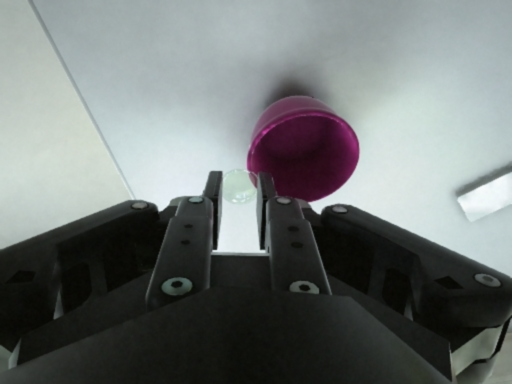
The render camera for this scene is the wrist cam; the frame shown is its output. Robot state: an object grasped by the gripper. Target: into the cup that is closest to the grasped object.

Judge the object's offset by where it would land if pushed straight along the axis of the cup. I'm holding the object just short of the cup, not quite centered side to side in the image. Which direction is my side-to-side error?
Leftward.
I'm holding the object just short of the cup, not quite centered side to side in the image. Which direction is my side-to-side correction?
Rightward.
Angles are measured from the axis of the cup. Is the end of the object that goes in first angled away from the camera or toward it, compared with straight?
away
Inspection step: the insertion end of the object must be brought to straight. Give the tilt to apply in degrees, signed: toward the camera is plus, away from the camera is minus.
6°
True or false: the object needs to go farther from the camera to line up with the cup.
True
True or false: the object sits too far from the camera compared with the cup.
False
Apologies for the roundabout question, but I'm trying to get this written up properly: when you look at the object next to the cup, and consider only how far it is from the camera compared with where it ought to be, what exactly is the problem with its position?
It's too close to the camera
